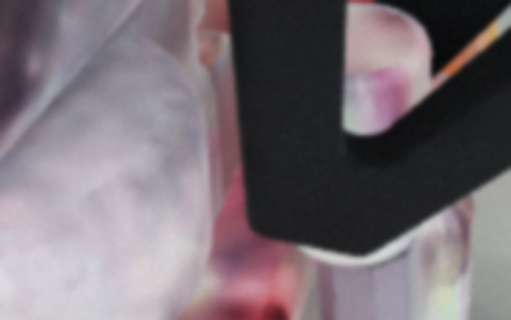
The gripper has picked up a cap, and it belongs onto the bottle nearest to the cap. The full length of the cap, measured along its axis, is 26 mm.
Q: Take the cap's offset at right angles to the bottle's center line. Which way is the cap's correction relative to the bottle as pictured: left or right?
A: Right
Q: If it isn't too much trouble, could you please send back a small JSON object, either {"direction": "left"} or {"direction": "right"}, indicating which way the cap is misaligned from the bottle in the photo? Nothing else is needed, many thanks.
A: {"direction": "left"}
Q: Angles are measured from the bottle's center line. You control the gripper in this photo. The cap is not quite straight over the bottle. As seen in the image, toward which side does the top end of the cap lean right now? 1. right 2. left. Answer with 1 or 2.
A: 1
